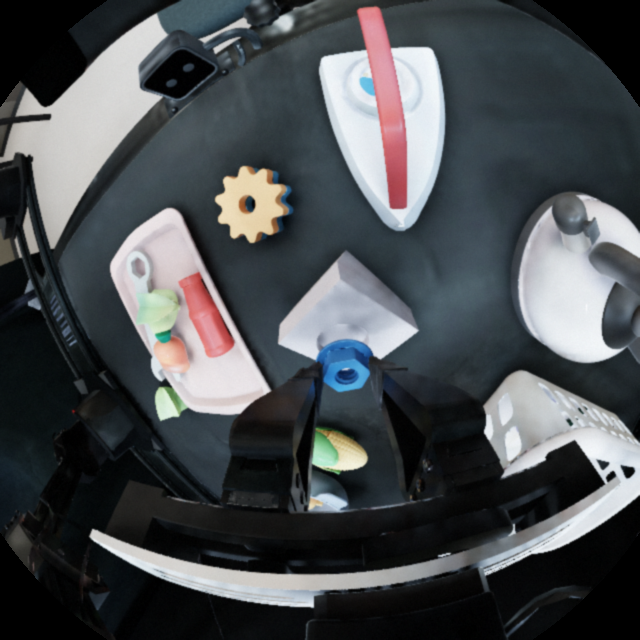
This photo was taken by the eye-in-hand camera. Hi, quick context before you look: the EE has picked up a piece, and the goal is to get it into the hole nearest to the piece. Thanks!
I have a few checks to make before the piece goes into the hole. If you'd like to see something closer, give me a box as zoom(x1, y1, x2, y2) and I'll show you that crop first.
zoom(280, 280, 390, 390)
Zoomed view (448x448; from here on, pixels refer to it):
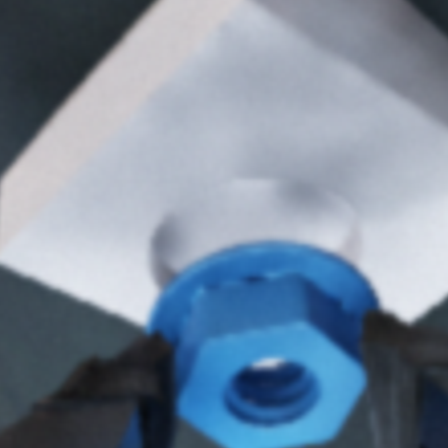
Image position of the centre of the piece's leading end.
(264, 331)
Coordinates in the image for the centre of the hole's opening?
(256, 254)
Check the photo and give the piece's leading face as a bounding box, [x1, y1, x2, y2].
[145, 238, 381, 411]
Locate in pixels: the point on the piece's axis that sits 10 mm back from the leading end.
(270, 381)
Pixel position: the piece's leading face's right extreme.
(382, 315)
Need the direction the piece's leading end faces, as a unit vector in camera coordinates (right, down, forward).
[-0.01, -0.56, 0.83]
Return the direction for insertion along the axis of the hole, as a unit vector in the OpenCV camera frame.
[-0.05, -0.70, 0.72]
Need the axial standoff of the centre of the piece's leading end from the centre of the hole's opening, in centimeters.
2.15 cm
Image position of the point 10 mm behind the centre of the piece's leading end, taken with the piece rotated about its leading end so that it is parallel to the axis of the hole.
(272, 389)
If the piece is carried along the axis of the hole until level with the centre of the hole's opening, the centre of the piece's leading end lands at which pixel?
(249, 222)
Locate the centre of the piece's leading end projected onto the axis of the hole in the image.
(271, 362)
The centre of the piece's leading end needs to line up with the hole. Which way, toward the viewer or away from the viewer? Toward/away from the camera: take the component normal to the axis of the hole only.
away
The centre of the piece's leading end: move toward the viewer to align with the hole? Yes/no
no
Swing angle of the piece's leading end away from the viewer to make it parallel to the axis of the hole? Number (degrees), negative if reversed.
-10.0
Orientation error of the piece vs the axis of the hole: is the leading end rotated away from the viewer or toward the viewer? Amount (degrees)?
away, 10.0°
